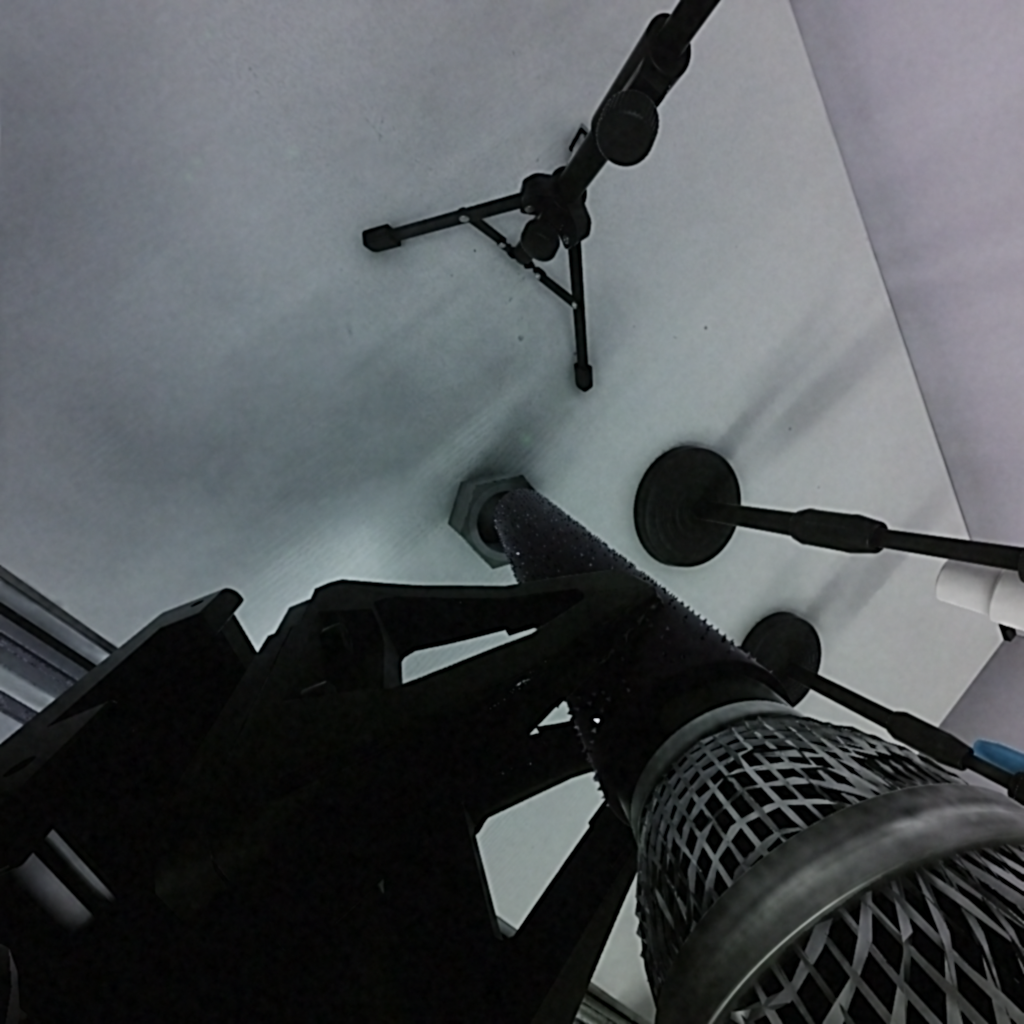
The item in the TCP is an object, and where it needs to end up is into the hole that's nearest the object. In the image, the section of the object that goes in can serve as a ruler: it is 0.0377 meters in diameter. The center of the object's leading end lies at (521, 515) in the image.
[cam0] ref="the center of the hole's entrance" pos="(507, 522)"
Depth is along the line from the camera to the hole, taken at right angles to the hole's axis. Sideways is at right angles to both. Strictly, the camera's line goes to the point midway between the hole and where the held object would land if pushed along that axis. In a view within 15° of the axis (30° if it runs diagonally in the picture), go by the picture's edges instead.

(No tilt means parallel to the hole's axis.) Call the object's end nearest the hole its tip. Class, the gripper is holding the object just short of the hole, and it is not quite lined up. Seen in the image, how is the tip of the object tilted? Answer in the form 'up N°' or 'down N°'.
up 10°

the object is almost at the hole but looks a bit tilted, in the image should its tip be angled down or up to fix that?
its tip should be angled down.
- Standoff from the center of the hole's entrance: 16 mm
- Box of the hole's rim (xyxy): [477, 490, 536, 553]

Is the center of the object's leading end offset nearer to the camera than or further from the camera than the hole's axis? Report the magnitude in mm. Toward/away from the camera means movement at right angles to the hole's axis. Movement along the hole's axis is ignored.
1 mm further
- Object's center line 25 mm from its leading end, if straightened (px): (536, 521)

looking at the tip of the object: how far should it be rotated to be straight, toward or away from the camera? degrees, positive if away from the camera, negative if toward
-6°
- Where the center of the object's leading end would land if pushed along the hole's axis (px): (513, 512)
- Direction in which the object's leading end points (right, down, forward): [-0.16, -0.24, 0.96]
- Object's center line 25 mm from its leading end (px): (530, 526)
